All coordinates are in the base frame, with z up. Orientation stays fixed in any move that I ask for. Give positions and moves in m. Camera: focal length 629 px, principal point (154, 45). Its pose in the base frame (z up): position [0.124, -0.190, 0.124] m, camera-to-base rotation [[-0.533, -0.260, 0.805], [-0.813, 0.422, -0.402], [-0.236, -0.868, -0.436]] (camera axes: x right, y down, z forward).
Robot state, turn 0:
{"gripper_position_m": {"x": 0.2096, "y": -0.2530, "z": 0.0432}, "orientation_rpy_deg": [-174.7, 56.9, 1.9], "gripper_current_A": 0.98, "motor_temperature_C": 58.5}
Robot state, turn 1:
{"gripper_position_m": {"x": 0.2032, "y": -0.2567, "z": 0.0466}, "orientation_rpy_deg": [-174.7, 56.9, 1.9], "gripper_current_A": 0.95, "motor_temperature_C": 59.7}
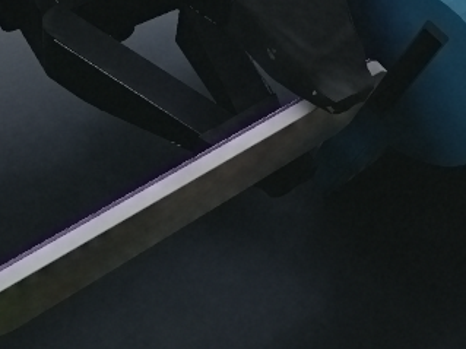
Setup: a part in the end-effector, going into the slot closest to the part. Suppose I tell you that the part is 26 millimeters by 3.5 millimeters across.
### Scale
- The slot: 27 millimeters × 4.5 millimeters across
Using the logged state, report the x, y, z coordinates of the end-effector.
{"x": 0.2032, "y": -0.2567, "z": 0.0466}

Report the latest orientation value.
[-174.7, 56.9, 1.9]

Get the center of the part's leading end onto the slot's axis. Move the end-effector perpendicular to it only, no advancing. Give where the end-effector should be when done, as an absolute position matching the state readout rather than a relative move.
{"x": 0.1984, "y": -0.2567, "z": 0.0492}
